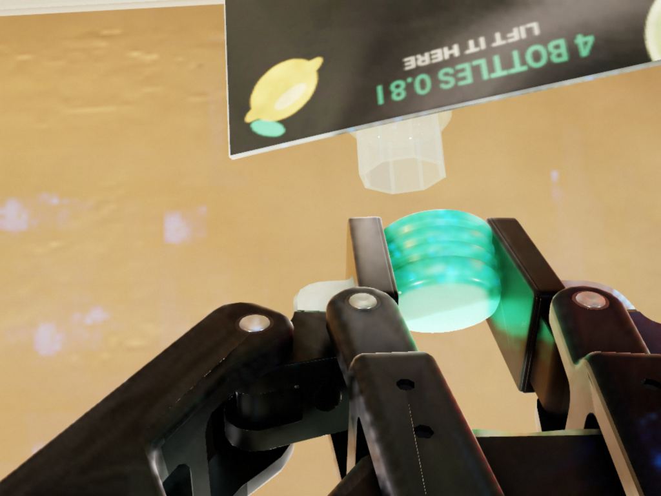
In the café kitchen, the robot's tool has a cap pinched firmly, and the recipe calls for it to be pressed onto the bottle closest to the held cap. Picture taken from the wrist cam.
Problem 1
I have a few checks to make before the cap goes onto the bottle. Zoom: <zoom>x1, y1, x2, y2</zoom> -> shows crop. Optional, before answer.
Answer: <zoom>330, 150, 580, 400</zoom>
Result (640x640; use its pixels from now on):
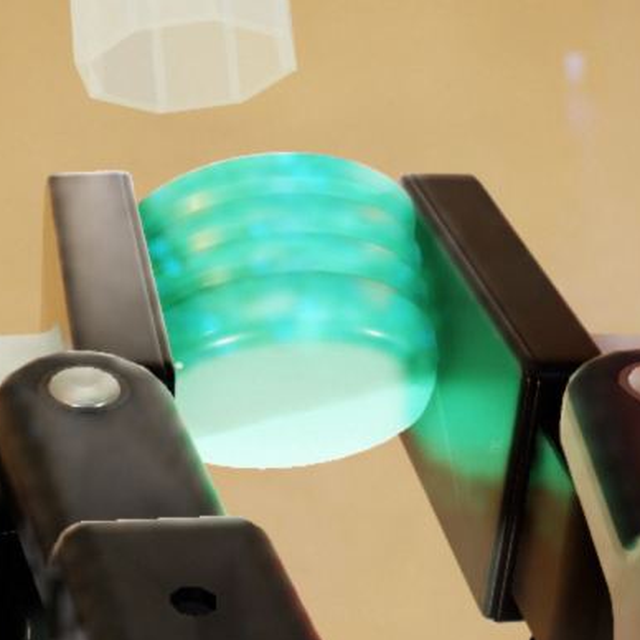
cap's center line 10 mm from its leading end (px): (277, 333)
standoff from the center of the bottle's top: 17 mm
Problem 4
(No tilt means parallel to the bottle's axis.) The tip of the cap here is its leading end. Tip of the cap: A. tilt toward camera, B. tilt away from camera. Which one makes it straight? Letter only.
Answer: A
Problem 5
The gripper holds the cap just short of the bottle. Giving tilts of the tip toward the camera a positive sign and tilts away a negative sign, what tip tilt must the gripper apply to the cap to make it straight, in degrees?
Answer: +11°
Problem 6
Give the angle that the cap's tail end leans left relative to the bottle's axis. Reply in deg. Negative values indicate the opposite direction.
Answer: -1
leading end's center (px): (264, 232)
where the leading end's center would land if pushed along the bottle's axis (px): (246, 50)
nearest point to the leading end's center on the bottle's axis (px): (202, 244)
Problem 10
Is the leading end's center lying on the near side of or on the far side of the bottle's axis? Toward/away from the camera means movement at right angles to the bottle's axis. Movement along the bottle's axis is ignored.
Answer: near side
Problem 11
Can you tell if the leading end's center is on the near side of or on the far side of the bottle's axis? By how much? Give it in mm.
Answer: 2 mm to the near side
